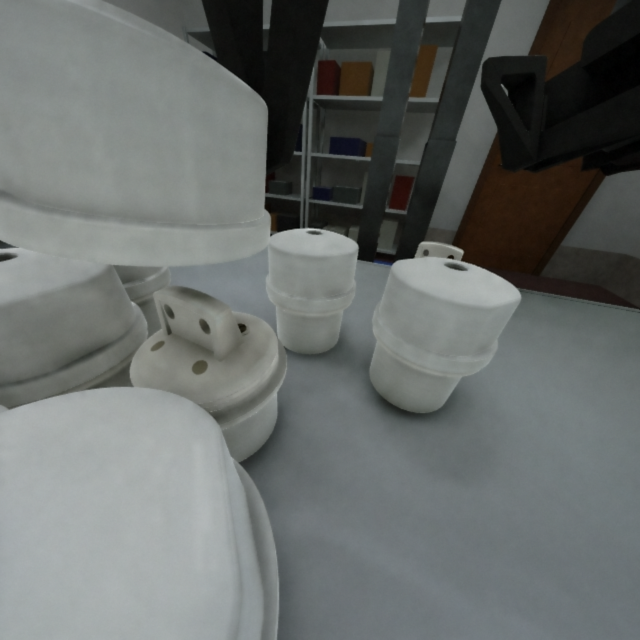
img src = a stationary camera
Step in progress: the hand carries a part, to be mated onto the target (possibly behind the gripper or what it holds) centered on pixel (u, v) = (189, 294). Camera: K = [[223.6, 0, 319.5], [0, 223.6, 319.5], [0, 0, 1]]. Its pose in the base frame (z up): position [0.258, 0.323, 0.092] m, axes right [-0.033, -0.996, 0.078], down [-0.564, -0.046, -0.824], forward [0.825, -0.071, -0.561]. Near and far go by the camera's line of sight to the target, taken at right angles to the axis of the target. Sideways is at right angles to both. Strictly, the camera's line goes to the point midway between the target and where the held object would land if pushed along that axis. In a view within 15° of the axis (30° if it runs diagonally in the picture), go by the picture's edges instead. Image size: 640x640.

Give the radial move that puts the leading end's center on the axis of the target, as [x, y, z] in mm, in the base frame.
[-4.0, -4.2, 0.0]

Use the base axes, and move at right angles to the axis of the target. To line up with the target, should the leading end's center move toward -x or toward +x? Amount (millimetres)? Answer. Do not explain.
-x, 4 mm

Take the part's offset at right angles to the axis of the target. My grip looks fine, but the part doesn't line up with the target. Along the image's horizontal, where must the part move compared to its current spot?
To the right of it.

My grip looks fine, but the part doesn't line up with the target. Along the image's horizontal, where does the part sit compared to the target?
To the left of it.

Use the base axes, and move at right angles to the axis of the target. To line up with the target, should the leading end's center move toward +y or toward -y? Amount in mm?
-y, 4 mm

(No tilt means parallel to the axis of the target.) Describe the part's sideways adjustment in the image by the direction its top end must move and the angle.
Left, 6°

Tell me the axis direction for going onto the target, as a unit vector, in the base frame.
[0.00, 0.00, -1.00]

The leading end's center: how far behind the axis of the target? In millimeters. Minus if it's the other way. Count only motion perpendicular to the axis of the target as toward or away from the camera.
+6

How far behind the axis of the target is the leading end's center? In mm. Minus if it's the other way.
+6

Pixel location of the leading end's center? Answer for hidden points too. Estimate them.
[162, 224]

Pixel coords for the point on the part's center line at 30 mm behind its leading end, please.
[129, 37]

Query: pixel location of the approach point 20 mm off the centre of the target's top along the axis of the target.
[166, 212]

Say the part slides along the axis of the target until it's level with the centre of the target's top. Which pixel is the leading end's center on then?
[180, 286]

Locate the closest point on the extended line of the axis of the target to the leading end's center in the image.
[171, 229]

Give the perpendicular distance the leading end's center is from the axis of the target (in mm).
6 mm
